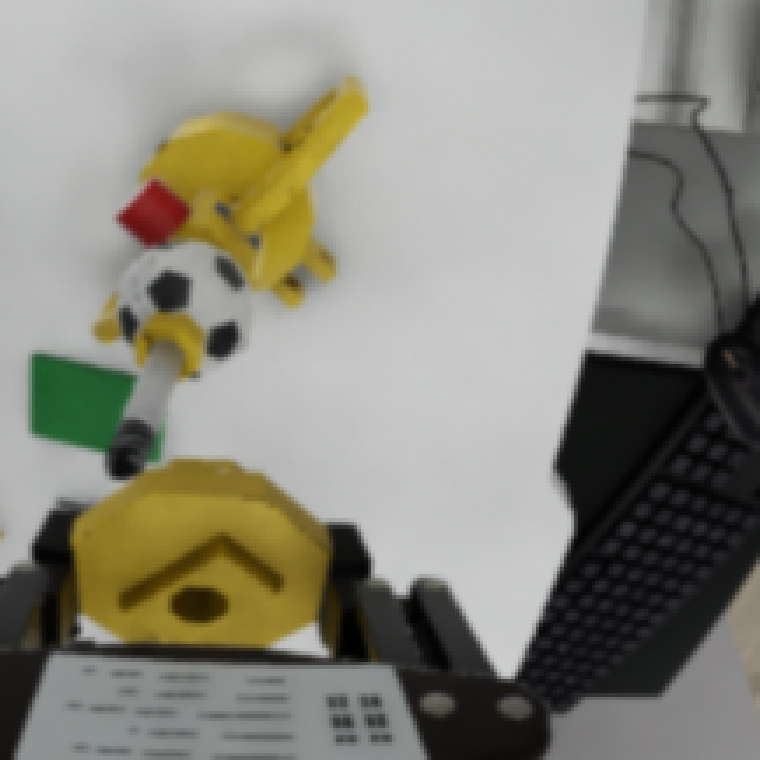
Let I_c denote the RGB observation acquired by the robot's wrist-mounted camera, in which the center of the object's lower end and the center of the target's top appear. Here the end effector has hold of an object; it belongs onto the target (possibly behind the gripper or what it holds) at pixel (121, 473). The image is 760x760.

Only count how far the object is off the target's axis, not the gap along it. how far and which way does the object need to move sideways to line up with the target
20 mm left

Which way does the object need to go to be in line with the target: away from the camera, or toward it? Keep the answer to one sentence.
It needs to go away from the camera.

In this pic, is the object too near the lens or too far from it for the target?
Too near

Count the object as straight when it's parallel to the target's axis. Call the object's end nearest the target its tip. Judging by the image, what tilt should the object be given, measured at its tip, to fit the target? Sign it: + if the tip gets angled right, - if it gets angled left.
9°

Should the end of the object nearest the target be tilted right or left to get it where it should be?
right
